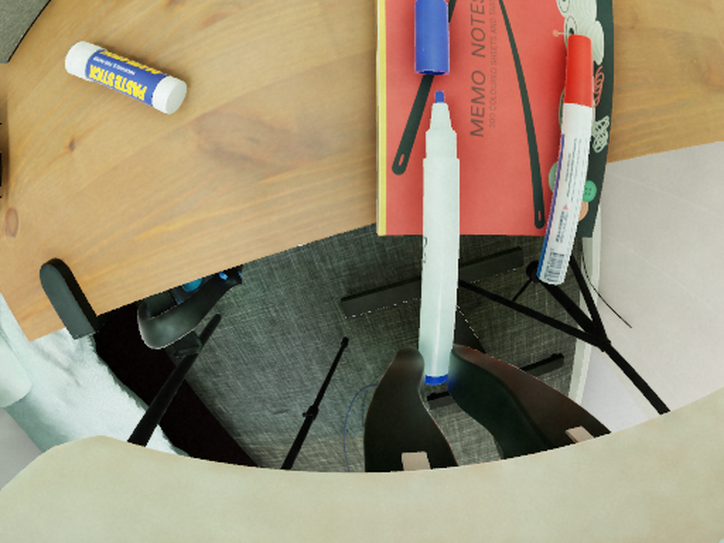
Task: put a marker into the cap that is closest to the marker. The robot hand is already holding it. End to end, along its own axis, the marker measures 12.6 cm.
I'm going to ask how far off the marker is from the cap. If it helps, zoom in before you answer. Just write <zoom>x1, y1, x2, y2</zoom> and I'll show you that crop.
<zoom>360, 20, 510, 170</zoom>
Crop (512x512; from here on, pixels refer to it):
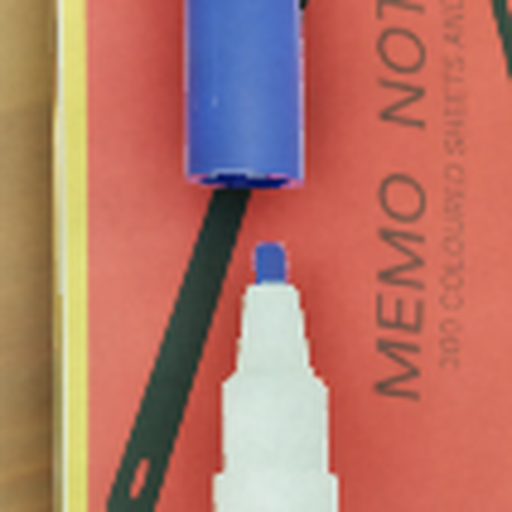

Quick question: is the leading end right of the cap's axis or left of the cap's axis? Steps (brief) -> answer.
Leading end at (269, 244), cap at (244, 181)
Gap along the axis ≈ 9.2 mm
Pushed straight in, it lands at (269, 172)
Its miss has a component of 24.8 px right
Scale that way ≈ 8.13 px/mm
Offset = 24.8 / 8.13 = 3.1 mm
So: right
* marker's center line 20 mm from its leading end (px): (274, 402)
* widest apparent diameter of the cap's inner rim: 97 px
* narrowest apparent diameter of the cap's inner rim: 13 px
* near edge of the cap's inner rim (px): (244, 174)
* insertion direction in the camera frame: [-0.01, -0.90, -0.44]
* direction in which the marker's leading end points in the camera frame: [-0.01, -0.98, -0.20]
